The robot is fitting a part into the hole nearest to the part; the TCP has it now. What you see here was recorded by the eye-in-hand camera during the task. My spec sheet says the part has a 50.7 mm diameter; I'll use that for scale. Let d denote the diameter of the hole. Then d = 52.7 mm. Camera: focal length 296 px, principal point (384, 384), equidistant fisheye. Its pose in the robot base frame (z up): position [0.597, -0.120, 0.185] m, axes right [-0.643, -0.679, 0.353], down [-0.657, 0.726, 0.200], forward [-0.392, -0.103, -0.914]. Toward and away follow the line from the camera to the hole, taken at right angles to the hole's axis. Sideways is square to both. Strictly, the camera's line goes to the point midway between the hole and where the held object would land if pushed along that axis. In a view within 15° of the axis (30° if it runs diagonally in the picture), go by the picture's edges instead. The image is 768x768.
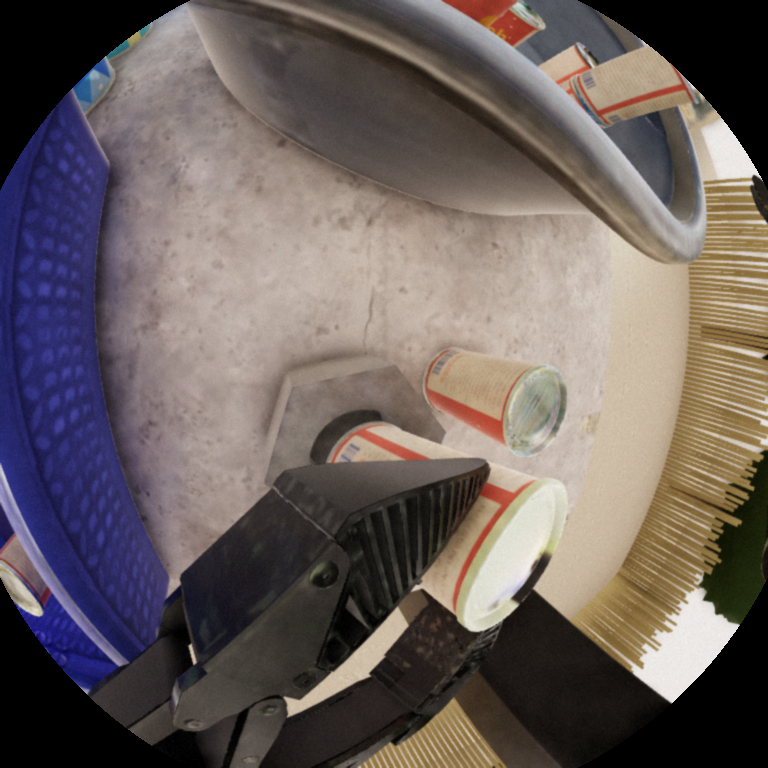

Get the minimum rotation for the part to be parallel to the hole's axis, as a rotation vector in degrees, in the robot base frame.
[-12, 4, 0]

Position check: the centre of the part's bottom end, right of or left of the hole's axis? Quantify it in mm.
Right, 0.9 mm

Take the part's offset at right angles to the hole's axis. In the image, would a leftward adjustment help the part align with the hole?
Yes

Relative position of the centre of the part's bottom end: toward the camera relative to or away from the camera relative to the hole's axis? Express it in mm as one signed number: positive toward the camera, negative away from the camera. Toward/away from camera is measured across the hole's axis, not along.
-4.5

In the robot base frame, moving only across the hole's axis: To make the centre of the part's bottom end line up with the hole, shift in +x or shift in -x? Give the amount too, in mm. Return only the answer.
+x, 4.6 mm

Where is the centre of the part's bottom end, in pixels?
(371, 471)

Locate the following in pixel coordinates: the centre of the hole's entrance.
(361, 459)

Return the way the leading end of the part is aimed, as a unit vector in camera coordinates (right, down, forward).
[-0.53, -0.09, 0.84]

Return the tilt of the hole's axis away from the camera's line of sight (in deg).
31°

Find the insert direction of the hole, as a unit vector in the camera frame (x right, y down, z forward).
[-0.35, -0.20, 0.91]

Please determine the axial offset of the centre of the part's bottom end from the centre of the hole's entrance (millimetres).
7.8 mm

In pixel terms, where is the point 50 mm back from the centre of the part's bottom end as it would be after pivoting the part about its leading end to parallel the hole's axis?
(416, 532)

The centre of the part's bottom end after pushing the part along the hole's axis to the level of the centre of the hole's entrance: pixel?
(366, 464)
